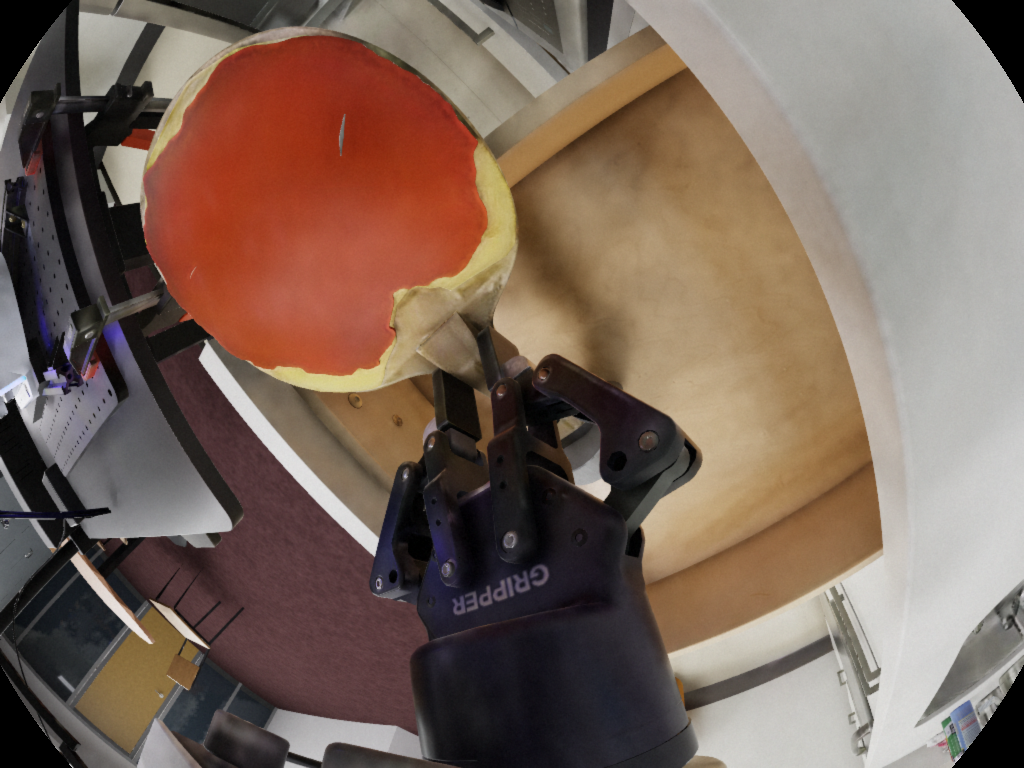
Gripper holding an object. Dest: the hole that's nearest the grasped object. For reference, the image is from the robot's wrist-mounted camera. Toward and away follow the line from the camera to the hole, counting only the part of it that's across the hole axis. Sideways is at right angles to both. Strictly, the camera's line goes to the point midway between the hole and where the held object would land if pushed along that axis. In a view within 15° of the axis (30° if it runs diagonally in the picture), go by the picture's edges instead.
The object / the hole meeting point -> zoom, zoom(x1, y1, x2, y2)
zoom(430, 290, 680, 540)
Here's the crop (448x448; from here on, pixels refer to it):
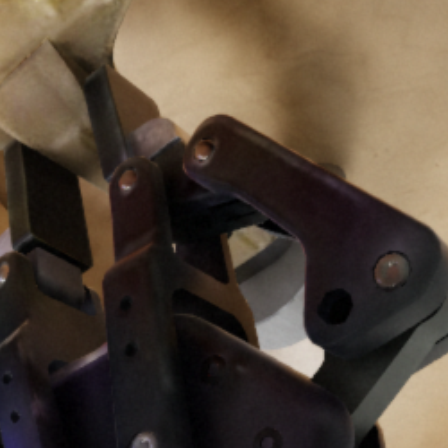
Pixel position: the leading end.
(243, 232)
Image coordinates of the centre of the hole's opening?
(245, 241)
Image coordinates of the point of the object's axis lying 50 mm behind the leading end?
(147, 160)
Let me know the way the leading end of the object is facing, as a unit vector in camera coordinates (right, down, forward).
[0.65, 0.48, 0.60]
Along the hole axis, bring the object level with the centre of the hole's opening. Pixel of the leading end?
(251, 238)
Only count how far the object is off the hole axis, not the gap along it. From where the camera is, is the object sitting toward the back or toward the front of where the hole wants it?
front
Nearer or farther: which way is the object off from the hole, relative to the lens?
Nearer
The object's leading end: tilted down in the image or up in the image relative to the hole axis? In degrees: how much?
Down, 1°
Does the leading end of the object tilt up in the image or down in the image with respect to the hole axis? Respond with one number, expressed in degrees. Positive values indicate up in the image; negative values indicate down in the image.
-1
